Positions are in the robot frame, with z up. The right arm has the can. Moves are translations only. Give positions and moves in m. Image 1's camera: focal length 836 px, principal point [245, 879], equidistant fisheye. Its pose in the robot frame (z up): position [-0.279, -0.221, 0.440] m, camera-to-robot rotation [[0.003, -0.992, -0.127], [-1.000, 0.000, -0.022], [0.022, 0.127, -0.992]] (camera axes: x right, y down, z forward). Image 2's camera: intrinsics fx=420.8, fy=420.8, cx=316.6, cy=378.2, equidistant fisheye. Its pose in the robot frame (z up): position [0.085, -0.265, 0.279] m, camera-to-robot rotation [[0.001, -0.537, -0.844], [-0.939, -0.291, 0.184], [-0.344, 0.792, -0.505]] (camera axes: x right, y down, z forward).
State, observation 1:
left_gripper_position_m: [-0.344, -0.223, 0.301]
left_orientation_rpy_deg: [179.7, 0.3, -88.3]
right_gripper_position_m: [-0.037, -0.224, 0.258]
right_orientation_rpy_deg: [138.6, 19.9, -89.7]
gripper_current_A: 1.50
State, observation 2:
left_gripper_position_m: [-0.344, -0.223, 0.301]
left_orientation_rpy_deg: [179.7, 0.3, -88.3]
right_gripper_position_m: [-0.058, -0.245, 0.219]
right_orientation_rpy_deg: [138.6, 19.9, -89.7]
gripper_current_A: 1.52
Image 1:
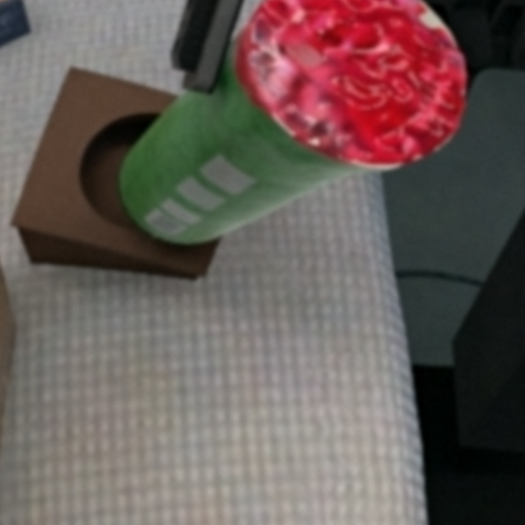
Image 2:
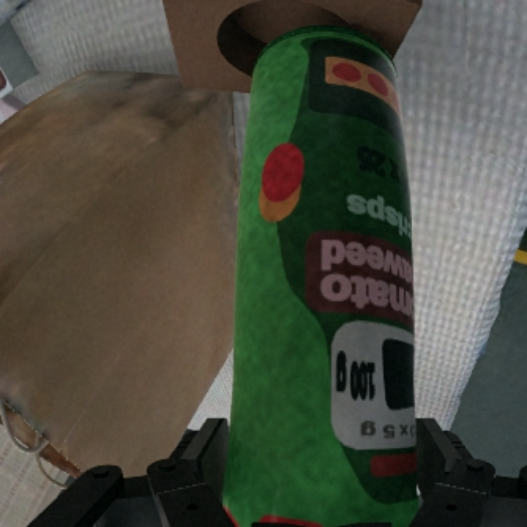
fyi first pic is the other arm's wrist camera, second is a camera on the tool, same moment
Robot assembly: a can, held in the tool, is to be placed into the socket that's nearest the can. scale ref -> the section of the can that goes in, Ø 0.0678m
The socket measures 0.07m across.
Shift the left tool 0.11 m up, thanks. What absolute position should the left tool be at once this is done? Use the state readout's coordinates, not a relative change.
[-0.344, -0.223, 0.411]
